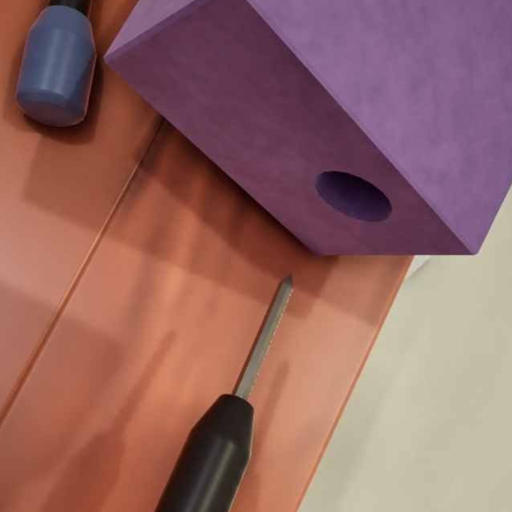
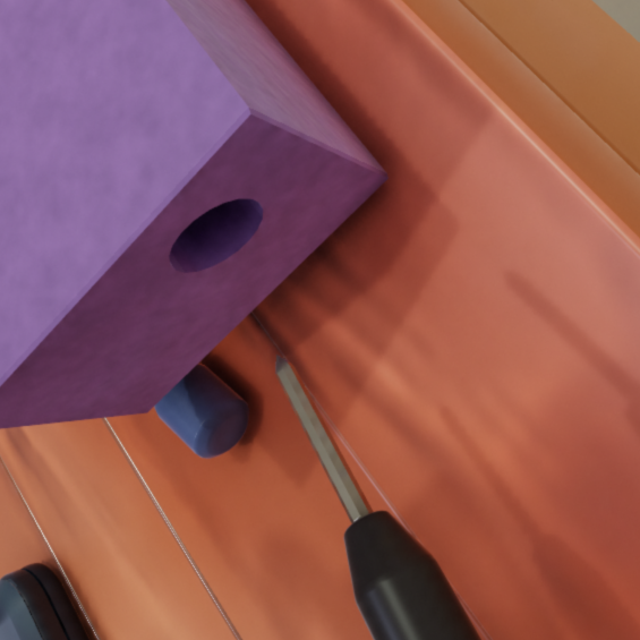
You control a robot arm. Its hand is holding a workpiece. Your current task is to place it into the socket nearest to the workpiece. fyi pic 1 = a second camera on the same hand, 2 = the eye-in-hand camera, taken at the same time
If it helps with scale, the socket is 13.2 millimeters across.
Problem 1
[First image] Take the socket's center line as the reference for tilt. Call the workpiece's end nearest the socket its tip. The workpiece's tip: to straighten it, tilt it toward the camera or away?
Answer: Toward, by 10°.

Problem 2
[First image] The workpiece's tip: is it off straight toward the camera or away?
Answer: Away, by 10°.

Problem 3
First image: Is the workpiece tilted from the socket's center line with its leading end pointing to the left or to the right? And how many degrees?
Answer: 5° left

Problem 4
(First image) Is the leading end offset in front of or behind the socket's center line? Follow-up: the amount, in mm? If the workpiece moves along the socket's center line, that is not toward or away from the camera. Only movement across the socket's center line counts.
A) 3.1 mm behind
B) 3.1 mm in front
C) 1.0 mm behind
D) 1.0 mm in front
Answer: D

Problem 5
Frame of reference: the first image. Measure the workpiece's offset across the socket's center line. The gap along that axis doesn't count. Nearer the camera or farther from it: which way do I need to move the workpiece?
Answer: Farther from it.
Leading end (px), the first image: (291, 273)
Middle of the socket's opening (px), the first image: (352, 197)
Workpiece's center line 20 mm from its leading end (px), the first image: (243, 386)
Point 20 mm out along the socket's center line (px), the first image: (295, 305)
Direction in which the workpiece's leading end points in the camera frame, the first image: [0.40, -0.86, 0.32]
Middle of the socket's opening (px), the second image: (217, 236)
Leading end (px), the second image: (276, 354)
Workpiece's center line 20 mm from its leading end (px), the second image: (354, 502)
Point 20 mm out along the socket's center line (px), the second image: (307, 365)
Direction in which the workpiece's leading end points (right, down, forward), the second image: [-0.45, -0.76, 0.48]
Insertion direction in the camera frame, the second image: [-0.56, -0.76, 0.32]
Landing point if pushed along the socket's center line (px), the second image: (206, 253)
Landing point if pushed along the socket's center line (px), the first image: (337, 186)

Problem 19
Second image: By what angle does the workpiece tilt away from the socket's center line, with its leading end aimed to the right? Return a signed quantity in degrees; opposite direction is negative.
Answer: 6
